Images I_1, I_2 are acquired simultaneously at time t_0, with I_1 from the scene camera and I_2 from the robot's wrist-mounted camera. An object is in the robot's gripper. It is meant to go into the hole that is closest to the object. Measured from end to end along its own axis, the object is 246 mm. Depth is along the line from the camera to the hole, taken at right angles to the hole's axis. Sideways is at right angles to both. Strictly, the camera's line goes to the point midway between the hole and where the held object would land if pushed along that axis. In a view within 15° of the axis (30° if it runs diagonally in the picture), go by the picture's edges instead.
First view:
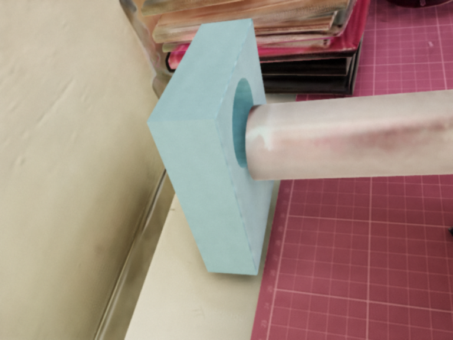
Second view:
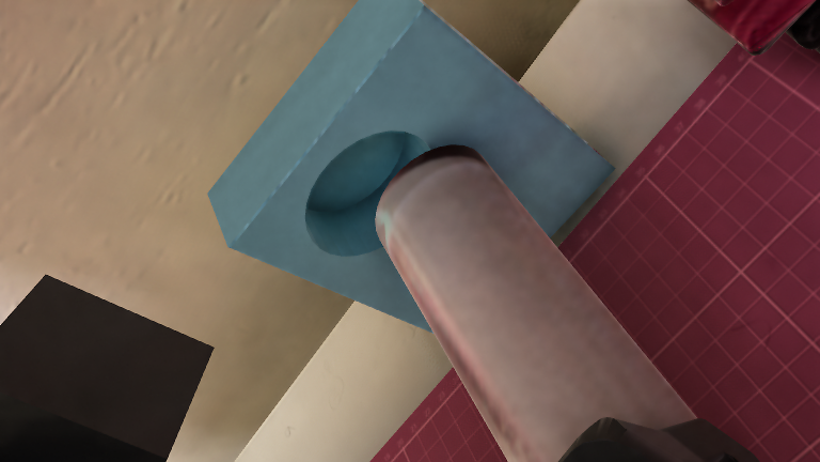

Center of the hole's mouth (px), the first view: (244, 122)
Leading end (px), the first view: (255, 142)
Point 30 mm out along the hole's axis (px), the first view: (305, 120)
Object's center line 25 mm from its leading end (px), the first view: (301, 139)
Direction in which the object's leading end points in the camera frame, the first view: [-0.95, 0.03, 0.32]
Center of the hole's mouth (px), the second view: (372, 196)
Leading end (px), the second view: (432, 201)
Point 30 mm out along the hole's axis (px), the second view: (409, 254)
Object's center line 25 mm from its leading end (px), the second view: (464, 246)
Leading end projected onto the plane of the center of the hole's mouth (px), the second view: (431, 199)
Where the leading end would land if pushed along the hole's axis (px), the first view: (253, 142)
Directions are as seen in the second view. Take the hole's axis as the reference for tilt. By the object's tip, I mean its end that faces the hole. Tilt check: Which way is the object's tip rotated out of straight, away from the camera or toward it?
The tip is rotated 2° away from the camera.
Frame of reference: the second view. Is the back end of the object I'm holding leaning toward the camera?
Yes.
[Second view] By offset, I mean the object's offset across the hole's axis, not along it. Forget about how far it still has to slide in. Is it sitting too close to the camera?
No
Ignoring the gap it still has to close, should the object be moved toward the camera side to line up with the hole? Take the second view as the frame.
Yes
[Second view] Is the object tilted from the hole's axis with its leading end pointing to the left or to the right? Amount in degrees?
1° right
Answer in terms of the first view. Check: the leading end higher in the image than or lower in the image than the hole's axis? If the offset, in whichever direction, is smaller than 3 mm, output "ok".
Lower
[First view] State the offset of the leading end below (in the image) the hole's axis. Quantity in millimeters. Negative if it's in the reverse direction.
10.4
